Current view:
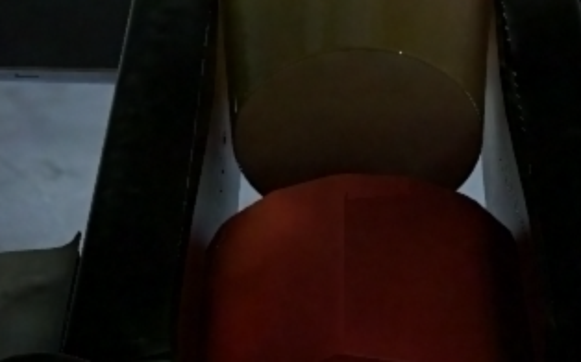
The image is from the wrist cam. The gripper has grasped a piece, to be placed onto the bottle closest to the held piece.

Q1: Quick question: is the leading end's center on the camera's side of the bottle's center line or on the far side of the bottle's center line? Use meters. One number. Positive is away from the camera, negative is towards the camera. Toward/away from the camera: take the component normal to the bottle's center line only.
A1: +0.007

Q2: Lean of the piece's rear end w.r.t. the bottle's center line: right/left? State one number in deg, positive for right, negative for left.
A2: 0
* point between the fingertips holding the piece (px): (359, 56)
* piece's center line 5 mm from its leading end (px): (363, 346)
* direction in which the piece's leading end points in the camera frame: [-0.06, -0.62, 0.78]
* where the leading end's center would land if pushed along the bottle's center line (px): (361, 214)
